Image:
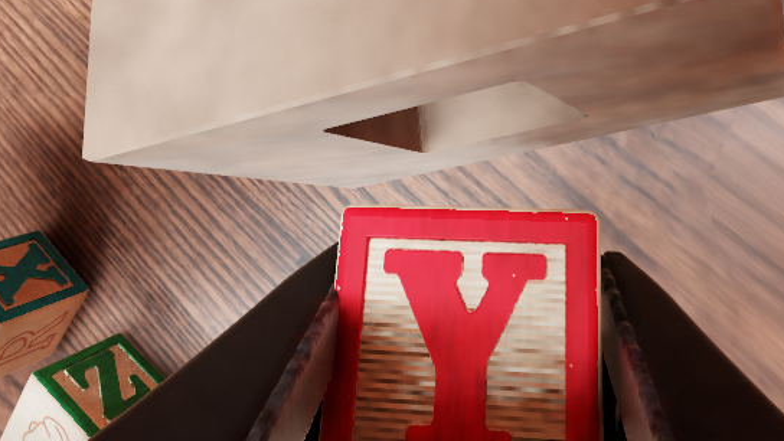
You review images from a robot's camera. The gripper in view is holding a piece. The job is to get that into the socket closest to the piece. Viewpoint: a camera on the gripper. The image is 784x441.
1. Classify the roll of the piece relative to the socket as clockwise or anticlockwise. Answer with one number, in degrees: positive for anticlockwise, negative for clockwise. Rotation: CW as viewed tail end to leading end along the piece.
-17
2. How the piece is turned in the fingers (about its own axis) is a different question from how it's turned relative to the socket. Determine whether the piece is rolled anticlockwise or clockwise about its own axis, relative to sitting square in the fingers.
Anticlockwise
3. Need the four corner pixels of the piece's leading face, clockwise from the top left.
x=339, y=202, x=600, y=209, x=595, y=225, x=401, y=220
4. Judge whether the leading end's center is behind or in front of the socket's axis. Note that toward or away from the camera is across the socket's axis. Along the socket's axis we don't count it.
In front
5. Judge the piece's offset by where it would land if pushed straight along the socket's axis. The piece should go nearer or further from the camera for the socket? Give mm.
Further, 8 mm.
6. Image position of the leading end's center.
x=483, y=215
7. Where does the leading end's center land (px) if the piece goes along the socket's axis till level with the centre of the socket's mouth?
x=470, y=109
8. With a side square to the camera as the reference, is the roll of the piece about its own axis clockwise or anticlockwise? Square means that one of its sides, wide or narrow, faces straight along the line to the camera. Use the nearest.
Anticlockwise
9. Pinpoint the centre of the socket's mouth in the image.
x=464, y=123
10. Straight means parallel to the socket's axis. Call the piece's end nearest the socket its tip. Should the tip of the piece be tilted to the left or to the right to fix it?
The tip should be tilted to the left.
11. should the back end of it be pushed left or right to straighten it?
right
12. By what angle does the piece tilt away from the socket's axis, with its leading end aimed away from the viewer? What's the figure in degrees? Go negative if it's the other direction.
-1
